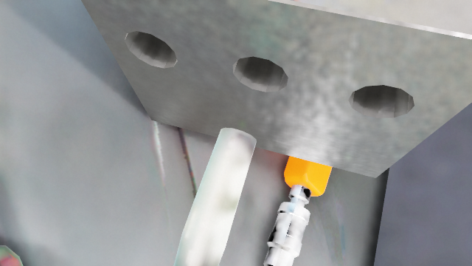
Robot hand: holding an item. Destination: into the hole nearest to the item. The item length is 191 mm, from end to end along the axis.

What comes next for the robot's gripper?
Tilt the item's tail end 5° nearer to the camera, pivoting on its leading end. Shift the item 3.4 mm nearer to the camera. Then push it straight in.
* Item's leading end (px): (238, 135)
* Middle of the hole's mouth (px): (259, 75)
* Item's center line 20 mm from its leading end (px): (215, 202)
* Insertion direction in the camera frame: [0.28, -0.88, 0.39]
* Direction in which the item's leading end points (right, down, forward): [0.31, -0.90, 0.31]
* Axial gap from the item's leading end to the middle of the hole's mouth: 19.5 mm
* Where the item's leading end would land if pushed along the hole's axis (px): (255, 80)
